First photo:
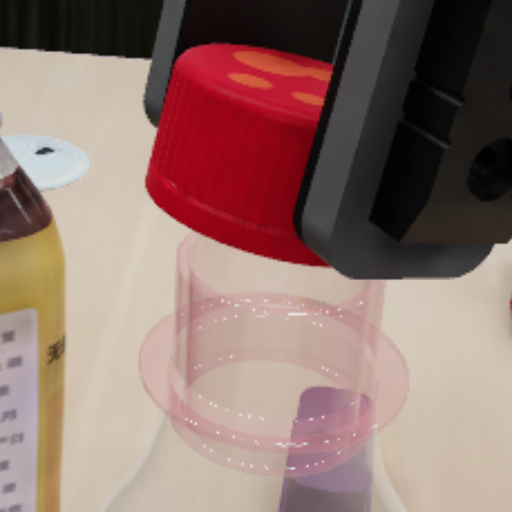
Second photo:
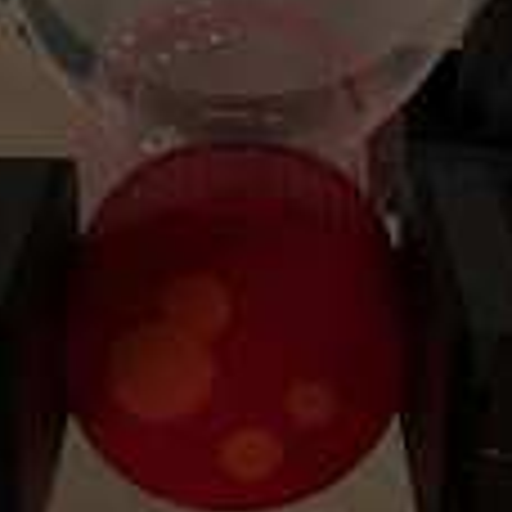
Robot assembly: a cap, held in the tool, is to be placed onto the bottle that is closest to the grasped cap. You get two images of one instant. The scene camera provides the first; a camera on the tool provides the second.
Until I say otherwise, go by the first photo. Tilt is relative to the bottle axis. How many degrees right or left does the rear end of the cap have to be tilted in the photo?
10° left.
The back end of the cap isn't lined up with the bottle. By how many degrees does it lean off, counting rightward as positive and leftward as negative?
+10°
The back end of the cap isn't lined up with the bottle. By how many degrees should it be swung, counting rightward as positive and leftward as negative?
-10°
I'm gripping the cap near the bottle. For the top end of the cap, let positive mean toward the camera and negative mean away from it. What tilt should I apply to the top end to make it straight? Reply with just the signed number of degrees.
7
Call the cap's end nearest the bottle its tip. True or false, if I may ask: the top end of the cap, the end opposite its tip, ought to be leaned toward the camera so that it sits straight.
True
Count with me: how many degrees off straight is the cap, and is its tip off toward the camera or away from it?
7 degrees, toward the camera.
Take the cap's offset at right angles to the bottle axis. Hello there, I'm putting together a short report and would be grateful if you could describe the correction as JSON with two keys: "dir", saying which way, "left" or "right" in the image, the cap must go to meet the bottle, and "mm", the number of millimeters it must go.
{"dir": "right", "mm": 1.9}
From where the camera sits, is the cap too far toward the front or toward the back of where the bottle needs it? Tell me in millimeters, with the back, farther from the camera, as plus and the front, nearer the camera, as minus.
-1.2 mm
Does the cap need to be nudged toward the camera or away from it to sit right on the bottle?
Away from it
